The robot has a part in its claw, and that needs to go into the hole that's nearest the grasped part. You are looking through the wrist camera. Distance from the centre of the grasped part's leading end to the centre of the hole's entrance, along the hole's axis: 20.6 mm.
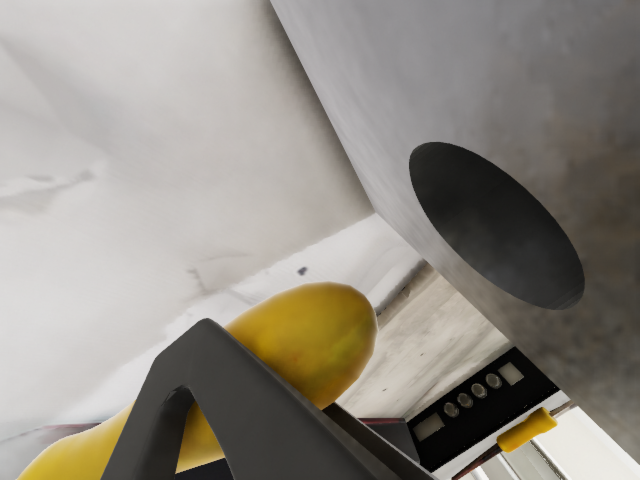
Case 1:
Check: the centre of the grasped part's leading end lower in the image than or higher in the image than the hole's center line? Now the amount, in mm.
0.4 mm lower
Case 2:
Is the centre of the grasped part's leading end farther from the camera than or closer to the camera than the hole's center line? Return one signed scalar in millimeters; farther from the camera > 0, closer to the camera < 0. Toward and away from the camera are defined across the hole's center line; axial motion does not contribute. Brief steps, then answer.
Leading end at (370, 303), hole at (473, 226)
Gap along the axis ≈ 20.6 mm
Pushed straight in, it lands at (444, 250)
Its miss has a component of 36.2 px farther from the camera
Scale that way ≈ 1.75 px/mm
Offset = 36.2 / 1.75 = 20.7 mm
So: 20.7
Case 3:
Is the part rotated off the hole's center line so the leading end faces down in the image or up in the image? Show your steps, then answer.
Leading end at (370, 303)
50 mm back along its center line: (197, 407)
If it were straight, that would be at (205, 423)
The difference has a component of 18.4 px up in the image
At about 4.31 px/mm, that's 18.4 / 4.31 = 4.3 mm
Its rear end leans asin(4.3 / 50) = 5° that way, so its leading end points down in the image
So: Down
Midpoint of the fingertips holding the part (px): (228, 358)
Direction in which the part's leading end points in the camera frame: [0.84, -0.53, -0.08]
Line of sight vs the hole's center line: 68°
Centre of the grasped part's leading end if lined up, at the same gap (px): (364, 306)
